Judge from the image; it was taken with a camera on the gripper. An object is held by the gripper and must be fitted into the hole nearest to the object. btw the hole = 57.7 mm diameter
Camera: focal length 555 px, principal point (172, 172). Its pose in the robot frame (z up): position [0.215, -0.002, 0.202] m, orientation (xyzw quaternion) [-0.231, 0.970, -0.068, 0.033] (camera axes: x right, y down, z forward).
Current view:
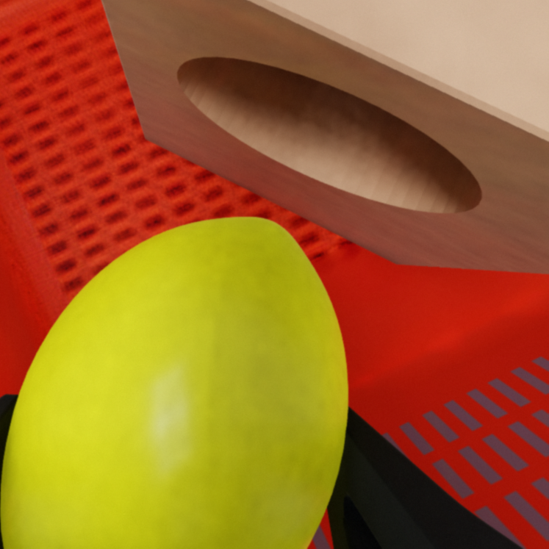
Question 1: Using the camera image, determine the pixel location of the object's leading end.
(274, 221)

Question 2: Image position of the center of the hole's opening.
(315, 142)

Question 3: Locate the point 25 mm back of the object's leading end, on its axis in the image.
(211, 349)

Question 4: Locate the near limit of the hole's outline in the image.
(341, 89)

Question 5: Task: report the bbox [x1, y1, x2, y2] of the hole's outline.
[177, 57, 481, 213]

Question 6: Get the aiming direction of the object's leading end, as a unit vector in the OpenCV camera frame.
[0.45, -0.89, 0.02]

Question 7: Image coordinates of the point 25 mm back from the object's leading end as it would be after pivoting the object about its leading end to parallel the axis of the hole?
(211, 352)

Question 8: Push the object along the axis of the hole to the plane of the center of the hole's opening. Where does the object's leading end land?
(315, 136)

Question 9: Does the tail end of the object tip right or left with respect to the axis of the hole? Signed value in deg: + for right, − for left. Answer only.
0

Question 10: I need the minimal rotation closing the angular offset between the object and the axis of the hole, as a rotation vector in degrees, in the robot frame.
[6, 0, 0]

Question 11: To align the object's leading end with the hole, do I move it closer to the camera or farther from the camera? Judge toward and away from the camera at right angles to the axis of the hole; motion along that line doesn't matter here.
Farther

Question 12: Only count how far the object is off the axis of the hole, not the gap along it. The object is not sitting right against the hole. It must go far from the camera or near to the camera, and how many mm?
Far from the camera, by 3.7 mm.

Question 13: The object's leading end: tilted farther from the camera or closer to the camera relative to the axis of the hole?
Closer

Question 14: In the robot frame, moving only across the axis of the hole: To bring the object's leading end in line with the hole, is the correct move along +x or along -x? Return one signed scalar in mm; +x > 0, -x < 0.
-0.8

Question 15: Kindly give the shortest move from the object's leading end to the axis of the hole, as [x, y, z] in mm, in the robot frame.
[-0.8, 0.0, -3.7]
